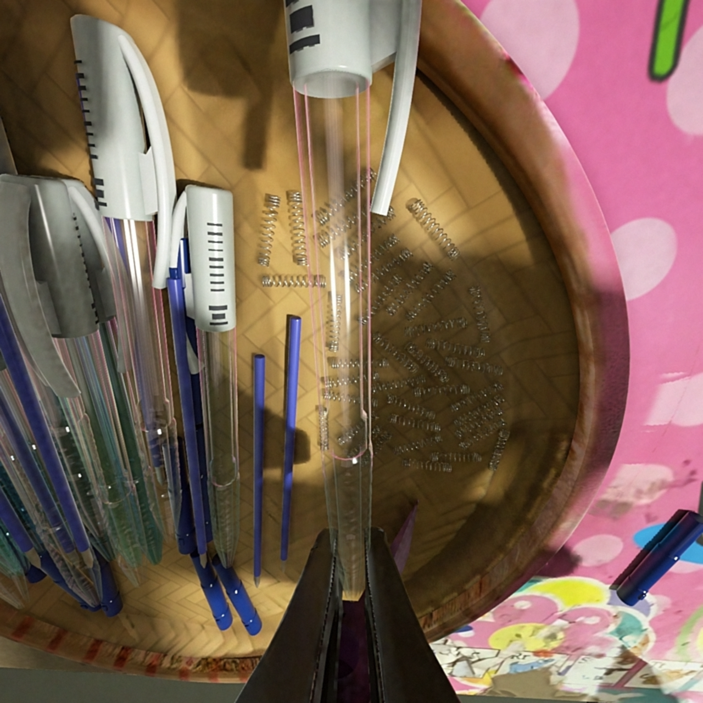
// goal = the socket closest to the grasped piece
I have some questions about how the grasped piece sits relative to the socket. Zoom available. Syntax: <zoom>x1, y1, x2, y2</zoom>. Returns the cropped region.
<zoom>240, 470, 460, 690</zoom>
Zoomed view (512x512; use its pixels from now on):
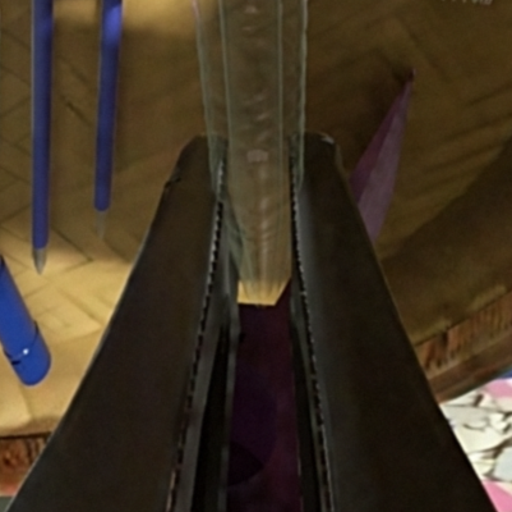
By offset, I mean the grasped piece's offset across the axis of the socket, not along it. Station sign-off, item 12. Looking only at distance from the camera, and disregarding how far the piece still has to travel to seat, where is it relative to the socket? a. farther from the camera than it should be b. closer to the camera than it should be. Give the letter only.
a
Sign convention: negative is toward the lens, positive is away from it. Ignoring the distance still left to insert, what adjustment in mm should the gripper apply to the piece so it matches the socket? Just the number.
-9.2
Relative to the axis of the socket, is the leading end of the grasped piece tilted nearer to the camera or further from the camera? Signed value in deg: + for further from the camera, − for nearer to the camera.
-1.1
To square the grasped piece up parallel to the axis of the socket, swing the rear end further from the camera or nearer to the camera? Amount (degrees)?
nearer, 1.1°
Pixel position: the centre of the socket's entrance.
(229, 418)
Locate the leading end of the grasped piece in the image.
(262, 288)
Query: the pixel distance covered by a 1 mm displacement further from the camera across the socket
11.8
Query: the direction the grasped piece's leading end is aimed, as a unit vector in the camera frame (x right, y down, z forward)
[0.02, 0.91, 0.41]
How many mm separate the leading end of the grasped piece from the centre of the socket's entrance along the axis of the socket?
7.0 mm
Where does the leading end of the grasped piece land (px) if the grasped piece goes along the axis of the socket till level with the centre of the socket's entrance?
(260, 321)
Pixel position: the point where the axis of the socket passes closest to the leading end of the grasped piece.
(230, 385)
